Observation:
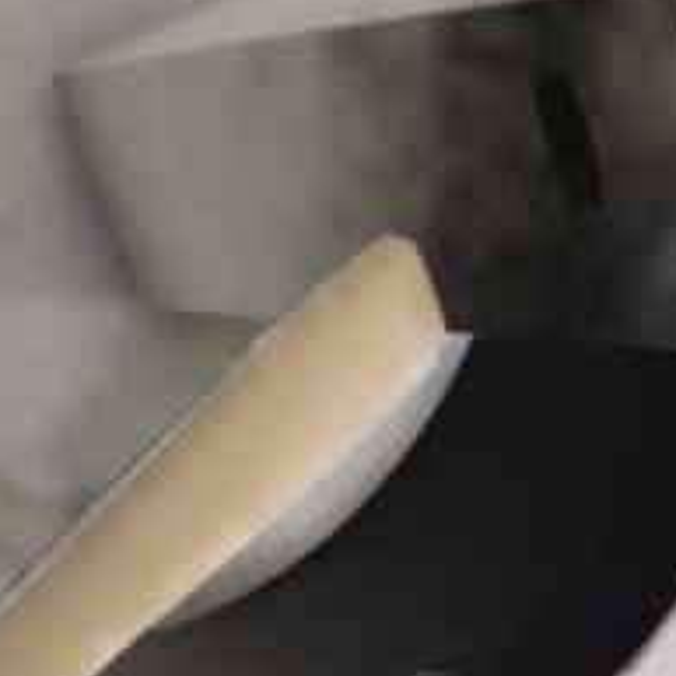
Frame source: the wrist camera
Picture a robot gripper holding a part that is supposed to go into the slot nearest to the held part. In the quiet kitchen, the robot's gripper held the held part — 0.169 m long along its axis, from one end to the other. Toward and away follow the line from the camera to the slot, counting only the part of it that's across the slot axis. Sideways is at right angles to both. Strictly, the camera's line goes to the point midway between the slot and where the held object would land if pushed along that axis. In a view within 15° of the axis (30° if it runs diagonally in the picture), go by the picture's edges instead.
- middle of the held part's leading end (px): x=425, y=288
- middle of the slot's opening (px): x=570, y=146
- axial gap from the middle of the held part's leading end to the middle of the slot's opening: 23.1 mm
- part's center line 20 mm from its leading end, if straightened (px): x=291, y=411
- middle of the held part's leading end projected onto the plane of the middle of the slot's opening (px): x=544, y=178

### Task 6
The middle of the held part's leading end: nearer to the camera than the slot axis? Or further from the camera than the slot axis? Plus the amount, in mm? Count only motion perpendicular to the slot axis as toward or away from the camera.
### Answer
5.7 mm further

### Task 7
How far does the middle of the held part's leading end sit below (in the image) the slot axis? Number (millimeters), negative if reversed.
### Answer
+0.5

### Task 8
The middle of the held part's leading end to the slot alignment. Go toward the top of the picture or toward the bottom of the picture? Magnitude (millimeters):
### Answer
0.5 mm up

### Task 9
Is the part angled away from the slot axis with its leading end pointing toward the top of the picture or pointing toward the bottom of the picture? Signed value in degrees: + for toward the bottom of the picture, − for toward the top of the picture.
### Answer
-1

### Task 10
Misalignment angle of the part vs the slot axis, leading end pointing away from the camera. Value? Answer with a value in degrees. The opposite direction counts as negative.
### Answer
0
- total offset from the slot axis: 5.7 mm
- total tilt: 1 degree
